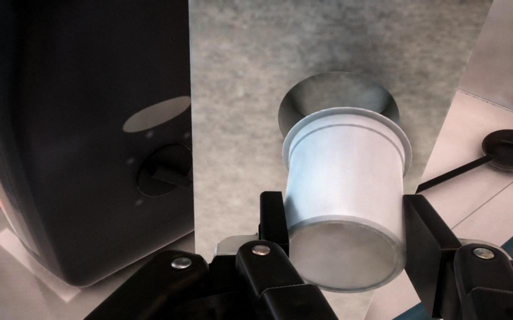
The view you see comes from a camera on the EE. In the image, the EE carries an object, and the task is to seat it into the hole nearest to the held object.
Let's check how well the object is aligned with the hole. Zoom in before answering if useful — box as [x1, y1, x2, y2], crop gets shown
[190, 0, 510, 320]
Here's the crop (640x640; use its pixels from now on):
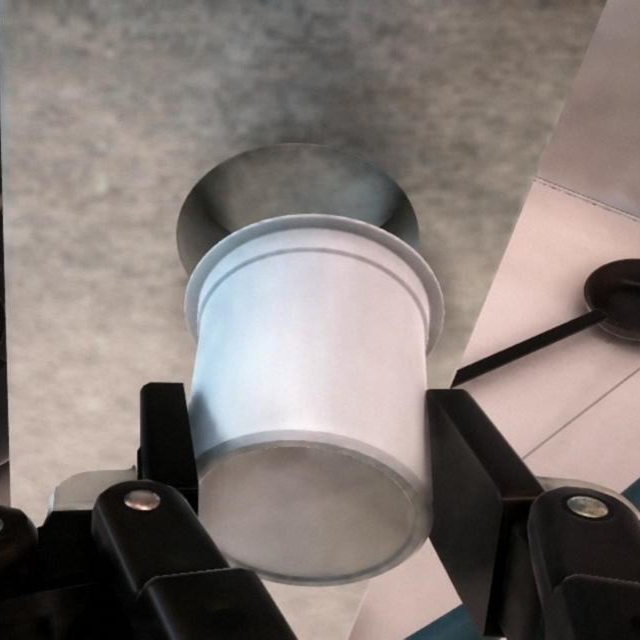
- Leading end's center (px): (311,310)
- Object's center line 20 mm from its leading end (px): (307,391)
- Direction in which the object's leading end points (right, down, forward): [0.15, -0.68, 0.71]
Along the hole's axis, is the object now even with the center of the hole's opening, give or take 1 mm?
No
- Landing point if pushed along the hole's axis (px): (314,243)
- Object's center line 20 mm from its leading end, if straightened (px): (308,391)
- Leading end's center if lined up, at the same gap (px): (291,311)
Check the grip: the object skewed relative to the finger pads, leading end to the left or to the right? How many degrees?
Right, 9°
